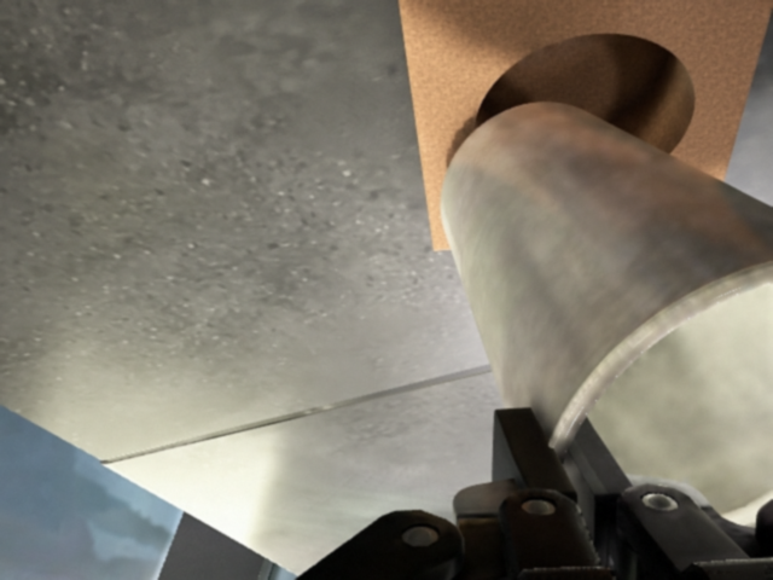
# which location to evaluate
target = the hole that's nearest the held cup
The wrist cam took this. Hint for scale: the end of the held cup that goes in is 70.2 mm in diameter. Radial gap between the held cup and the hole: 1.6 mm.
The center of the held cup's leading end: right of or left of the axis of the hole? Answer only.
Left

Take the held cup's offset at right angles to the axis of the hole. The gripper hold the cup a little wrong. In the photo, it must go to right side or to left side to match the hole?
Right side

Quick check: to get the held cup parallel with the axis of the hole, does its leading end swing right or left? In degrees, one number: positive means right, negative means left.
+15

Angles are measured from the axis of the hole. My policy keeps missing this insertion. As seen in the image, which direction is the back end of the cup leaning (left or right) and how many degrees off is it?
Right, 15 degrees

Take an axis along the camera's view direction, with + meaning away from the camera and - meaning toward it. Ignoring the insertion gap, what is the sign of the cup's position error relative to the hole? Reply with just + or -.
+

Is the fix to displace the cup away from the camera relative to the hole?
No

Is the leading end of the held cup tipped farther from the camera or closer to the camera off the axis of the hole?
Farther

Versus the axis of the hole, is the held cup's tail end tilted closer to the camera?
Yes

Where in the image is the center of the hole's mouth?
[582, 124]

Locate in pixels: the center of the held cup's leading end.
[531, 193]

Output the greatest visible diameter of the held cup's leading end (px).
191 px

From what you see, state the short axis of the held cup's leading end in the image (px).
164 px

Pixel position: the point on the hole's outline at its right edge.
[695, 98]

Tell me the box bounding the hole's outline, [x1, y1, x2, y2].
[474, 34, 694, 197]

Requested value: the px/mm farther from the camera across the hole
2.1

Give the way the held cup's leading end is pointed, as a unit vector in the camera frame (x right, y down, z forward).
[-0.16, -0.46, 0.87]

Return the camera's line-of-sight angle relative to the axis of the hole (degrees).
44°

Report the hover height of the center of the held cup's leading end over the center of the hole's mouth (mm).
15.8 mm

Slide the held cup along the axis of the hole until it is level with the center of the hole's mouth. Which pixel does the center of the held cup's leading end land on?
[526, 161]
